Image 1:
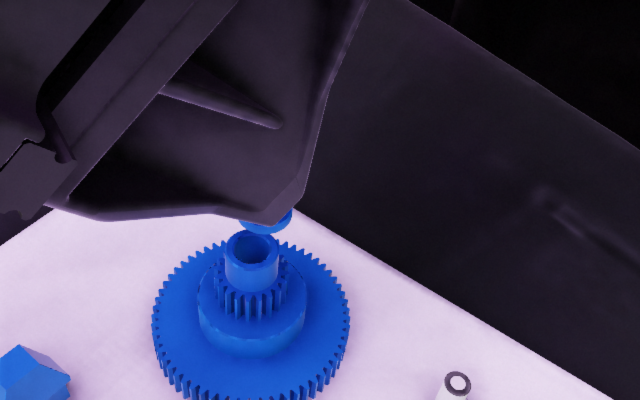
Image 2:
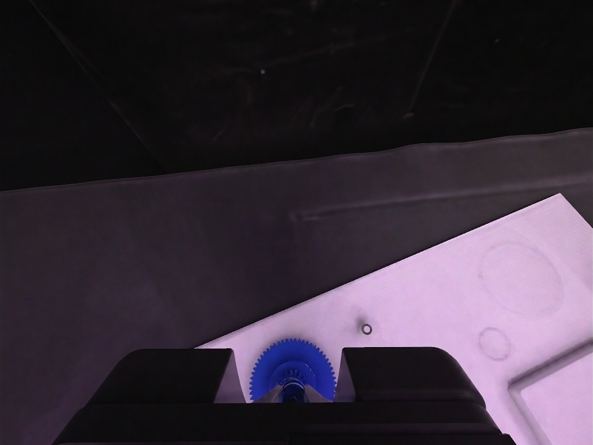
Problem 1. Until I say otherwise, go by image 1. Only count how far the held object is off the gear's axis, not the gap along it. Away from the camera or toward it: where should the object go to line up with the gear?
Away from it
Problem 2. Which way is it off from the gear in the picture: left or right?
Right
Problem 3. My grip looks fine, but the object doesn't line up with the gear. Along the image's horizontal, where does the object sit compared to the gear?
To the right of it.
